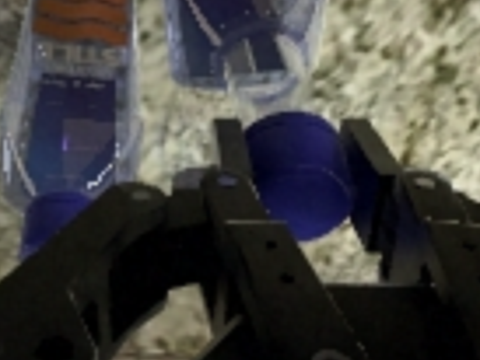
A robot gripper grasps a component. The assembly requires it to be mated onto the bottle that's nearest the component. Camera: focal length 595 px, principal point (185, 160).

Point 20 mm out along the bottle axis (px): (287, 146)
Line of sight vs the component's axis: 44 degrees
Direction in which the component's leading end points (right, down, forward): [0.00, -0.69, 0.72]
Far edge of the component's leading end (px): (298, 188)
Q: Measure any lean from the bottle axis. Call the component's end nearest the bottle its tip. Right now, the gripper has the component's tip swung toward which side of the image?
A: Right
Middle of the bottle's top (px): (274, 103)
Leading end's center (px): (286, 153)
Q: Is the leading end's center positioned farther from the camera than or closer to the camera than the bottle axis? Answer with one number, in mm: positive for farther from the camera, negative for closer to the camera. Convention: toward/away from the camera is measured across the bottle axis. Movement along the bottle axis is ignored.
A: 6.7
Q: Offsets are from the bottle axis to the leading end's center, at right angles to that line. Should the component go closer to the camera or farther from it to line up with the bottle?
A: Closer
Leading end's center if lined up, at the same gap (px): (284, 136)
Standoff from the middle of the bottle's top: 15.6 mm
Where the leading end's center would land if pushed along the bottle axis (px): (276, 120)
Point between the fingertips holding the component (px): (284, 152)
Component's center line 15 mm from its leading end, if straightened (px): (298, 189)
